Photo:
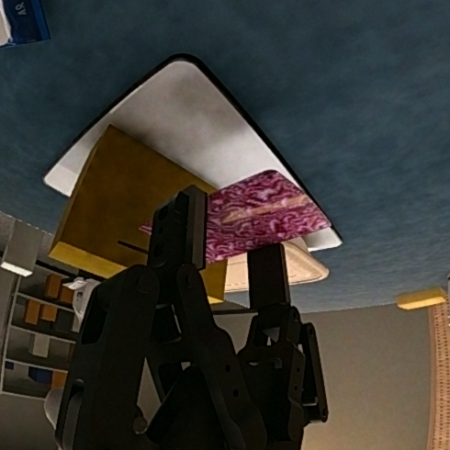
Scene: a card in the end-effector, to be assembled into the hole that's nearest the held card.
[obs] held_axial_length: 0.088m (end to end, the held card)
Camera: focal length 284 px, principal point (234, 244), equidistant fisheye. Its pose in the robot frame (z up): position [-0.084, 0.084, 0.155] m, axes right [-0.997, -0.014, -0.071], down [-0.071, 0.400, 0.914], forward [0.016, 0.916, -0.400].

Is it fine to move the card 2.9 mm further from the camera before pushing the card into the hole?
Not yet. Swing the card's back end 5.0° nearer to the camera, pivoting on its leading end. Then make that move, and push it straight in.

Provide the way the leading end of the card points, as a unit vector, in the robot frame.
[0.76, 0.65, 0.04]

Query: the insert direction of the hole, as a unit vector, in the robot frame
[0.70, 0.71, 0.00]

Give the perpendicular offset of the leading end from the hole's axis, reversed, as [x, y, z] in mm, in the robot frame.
[-1.7, 1.6, -1.7]

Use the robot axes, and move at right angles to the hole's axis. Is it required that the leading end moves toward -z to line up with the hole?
yes
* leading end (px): (175, 247)
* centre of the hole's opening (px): (155, 255)
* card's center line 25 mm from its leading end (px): (203, 236)
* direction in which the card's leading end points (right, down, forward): [-0.77, 0.24, 0.59]
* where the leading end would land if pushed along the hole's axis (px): (151, 256)
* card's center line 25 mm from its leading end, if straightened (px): (201, 236)
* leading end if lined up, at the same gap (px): (178, 245)
